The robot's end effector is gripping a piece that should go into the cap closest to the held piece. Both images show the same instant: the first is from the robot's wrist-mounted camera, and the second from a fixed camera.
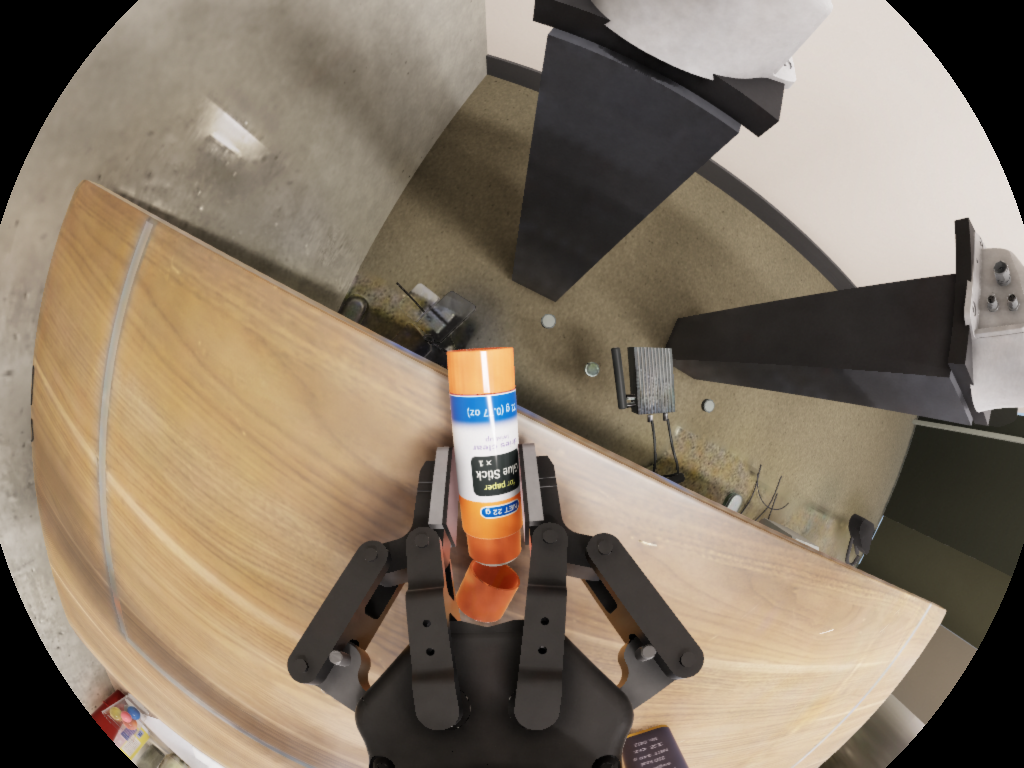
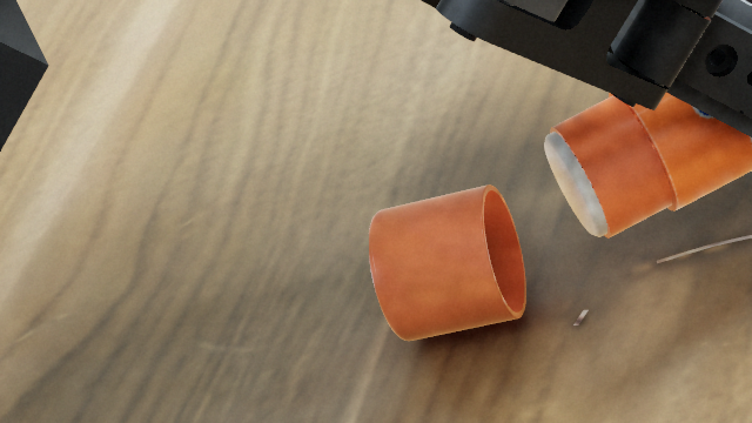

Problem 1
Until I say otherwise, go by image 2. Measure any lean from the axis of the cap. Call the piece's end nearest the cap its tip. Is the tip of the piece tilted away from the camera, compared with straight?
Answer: No

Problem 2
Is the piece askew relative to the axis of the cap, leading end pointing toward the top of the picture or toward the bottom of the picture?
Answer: Down

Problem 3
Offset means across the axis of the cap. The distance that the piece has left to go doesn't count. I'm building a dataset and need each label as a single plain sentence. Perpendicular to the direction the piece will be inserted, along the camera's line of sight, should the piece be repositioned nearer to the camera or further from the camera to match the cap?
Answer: It should be repositioned nearer to the camera.

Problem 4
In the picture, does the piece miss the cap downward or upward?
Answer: It misses upward in the picture.

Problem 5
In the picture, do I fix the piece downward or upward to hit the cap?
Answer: Fix it downward in the picture.
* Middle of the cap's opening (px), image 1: (495,573)
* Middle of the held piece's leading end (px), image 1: (495,553)
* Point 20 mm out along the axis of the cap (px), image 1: (510,542)
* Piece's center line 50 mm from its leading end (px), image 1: (487,456)
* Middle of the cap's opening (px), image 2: (504,251)
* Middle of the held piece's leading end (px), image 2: (569,188)
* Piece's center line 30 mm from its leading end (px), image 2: (701,119)
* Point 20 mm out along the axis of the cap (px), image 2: (600,230)
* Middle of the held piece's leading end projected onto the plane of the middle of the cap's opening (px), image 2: (496,205)
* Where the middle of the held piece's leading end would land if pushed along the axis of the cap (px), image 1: (483,577)
